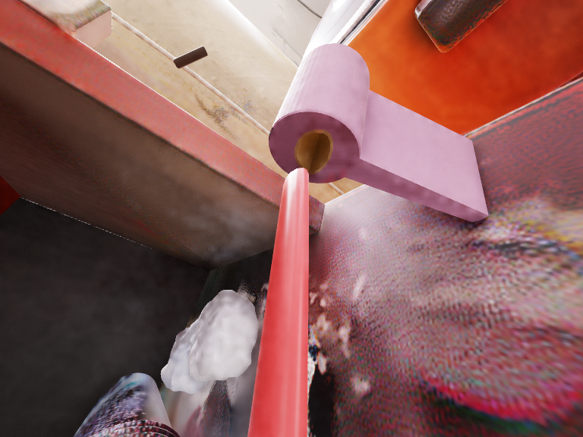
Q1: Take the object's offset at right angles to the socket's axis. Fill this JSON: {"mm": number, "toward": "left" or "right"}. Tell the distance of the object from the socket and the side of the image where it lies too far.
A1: {"mm": 3, "toward": "left"}
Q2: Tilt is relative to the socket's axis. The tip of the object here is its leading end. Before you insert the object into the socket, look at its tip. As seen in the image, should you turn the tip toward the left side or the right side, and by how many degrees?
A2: The right side, 9 degrees
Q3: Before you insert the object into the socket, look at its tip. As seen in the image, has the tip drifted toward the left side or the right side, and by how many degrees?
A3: The left side, 9 degrees
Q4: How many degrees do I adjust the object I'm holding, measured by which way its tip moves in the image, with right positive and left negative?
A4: 9°
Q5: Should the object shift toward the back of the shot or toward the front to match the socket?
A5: Toward the back
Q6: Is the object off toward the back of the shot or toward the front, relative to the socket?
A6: Toward the front
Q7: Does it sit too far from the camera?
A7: No.
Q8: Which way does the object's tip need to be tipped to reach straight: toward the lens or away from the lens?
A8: Toward the lens, by 11°.
